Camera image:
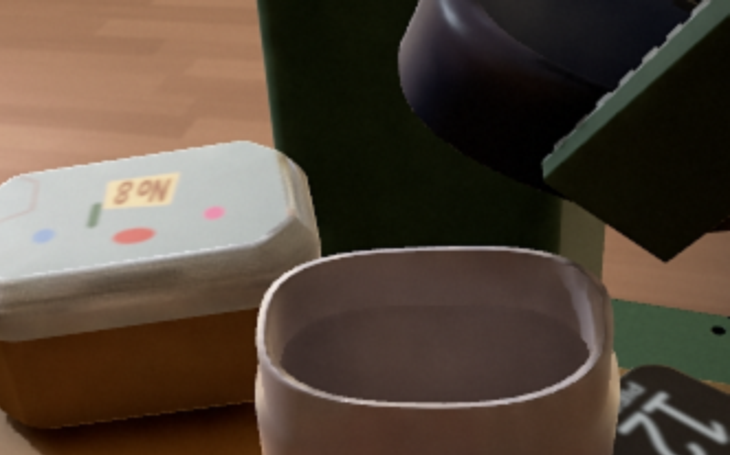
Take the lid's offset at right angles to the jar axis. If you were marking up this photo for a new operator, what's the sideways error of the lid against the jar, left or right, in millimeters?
Right, 22.3 mm

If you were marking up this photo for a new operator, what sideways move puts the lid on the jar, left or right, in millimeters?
Left, 22.3 mm

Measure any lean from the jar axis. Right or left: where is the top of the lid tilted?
right

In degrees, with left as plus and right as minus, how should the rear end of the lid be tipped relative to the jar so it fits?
+24°

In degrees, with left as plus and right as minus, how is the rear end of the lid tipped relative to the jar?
-24°

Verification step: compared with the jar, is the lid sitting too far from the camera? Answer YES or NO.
YES

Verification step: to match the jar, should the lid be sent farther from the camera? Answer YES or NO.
NO

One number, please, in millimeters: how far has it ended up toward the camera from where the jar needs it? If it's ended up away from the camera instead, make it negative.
-28.2 mm
